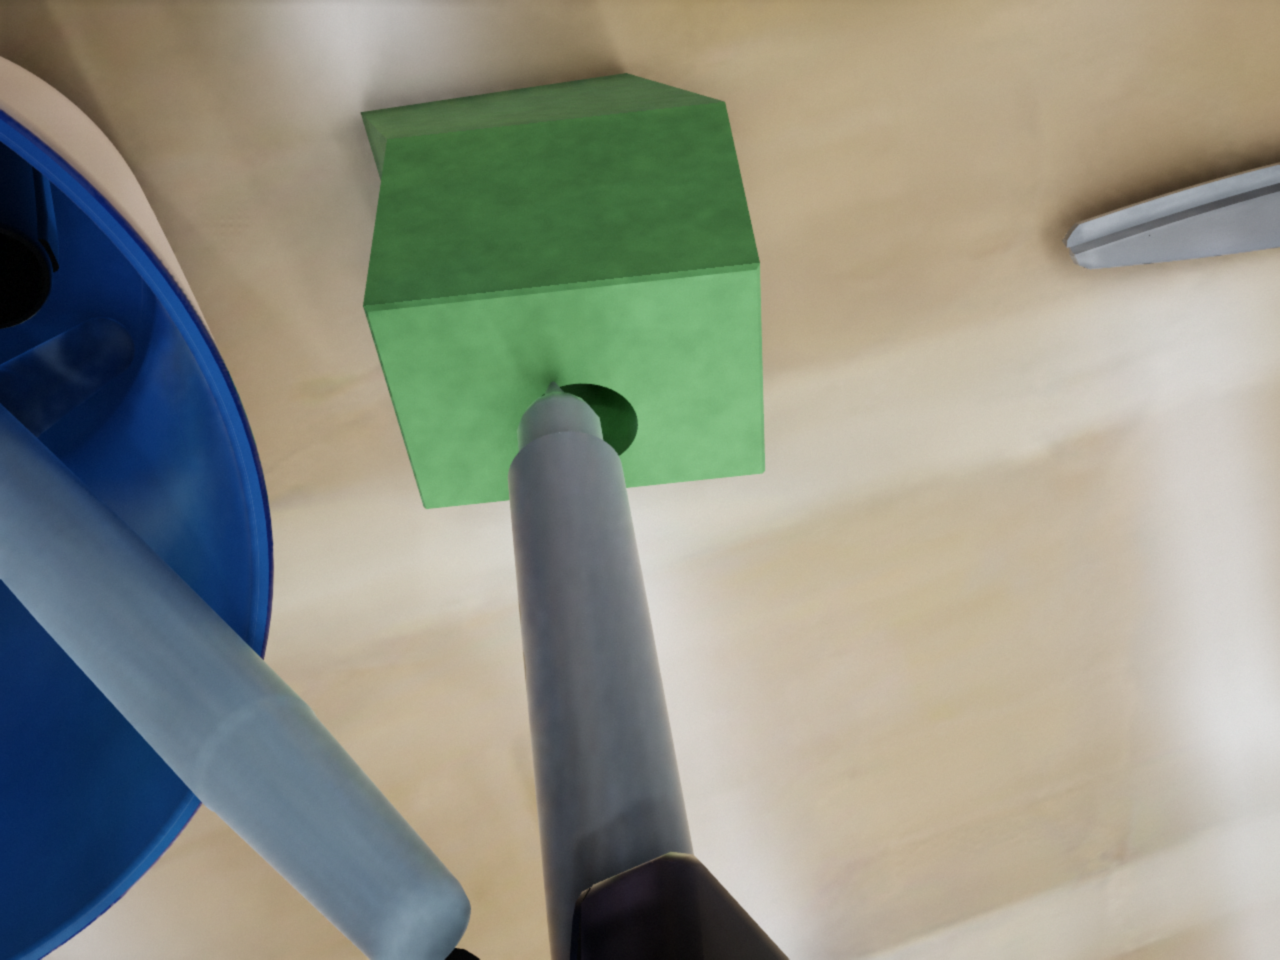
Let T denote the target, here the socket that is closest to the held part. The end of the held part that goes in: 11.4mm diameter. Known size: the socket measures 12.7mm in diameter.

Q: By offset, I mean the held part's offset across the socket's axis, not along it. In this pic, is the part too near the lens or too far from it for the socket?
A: Too near

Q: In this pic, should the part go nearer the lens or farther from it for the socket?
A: Farther

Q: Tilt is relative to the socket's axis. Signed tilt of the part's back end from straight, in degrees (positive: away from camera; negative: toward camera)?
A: -3.8°

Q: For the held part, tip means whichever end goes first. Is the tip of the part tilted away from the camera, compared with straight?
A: Yes

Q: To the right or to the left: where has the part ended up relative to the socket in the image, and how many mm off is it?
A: To the left, 2.9 mm

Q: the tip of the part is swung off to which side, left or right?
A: left
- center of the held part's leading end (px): [552, 384]
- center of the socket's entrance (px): [581, 426]
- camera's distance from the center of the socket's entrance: 14.4 cm
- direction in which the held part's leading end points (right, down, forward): [-0.13, -0.66, 0.74]
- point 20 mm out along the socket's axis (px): [587, 561]

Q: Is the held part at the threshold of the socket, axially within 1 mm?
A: yes
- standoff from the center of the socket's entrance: 0.2 mm
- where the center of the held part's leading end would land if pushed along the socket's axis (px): [552, 383]
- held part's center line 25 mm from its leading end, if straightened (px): [556, 559]
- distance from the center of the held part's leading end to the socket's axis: 7.1 mm
